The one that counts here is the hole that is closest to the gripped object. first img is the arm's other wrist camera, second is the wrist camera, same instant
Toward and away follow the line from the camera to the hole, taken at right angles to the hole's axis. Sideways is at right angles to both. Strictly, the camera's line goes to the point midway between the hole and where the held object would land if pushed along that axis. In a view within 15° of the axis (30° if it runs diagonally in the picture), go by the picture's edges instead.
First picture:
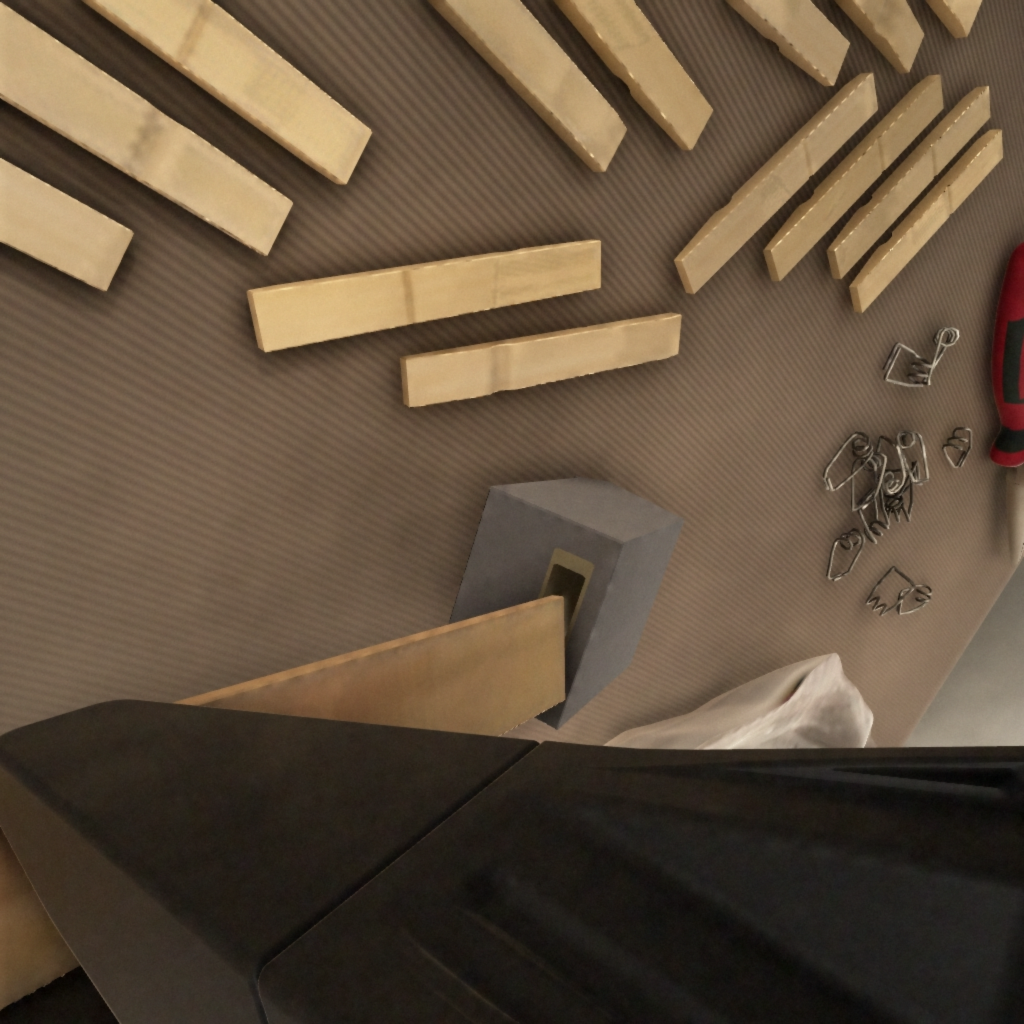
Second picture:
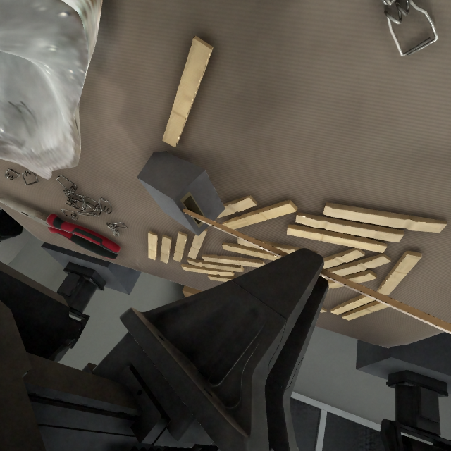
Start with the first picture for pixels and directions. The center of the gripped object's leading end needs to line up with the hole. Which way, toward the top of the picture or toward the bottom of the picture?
Up
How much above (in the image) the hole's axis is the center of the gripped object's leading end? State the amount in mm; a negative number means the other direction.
-4
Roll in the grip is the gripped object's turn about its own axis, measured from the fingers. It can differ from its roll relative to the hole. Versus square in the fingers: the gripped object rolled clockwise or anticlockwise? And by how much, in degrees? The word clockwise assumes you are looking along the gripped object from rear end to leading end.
Anticlockwise, 21 degrees
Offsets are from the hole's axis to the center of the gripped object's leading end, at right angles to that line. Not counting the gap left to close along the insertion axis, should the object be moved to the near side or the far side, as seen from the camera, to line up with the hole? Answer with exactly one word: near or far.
far
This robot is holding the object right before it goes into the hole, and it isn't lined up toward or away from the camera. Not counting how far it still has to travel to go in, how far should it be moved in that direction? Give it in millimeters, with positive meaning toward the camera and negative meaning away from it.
-1 mm
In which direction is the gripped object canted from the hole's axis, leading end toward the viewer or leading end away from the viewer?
Toward
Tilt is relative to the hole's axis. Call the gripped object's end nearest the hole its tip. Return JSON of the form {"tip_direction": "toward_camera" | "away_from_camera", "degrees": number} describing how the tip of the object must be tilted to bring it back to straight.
{"tip_direction": "away_from_camera", "degrees": 4}
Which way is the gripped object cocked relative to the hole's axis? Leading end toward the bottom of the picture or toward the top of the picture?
Down
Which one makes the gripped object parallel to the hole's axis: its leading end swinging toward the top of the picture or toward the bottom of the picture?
Up
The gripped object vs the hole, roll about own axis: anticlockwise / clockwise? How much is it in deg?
Anticlockwise, 21 degrees
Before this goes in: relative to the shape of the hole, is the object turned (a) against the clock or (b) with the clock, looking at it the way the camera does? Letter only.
a
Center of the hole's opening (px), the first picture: [550, 626]
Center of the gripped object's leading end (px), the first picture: [558, 647]
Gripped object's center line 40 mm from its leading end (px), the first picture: [414, 707]
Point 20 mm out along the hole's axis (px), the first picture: [501, 653]
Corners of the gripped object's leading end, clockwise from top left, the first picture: [551, 595], [563, 595], [565, 700], [553, 698]
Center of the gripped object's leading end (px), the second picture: [192, 214]
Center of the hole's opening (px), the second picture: [194, 210]
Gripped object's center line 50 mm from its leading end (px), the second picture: [253, 242]
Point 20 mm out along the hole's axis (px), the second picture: [213, 222]
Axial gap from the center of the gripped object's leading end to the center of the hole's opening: 3 mm
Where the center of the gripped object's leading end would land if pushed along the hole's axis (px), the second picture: [189, 212]
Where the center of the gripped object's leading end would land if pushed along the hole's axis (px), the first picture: [565, 643]
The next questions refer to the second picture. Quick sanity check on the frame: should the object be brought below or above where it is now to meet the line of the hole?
Above
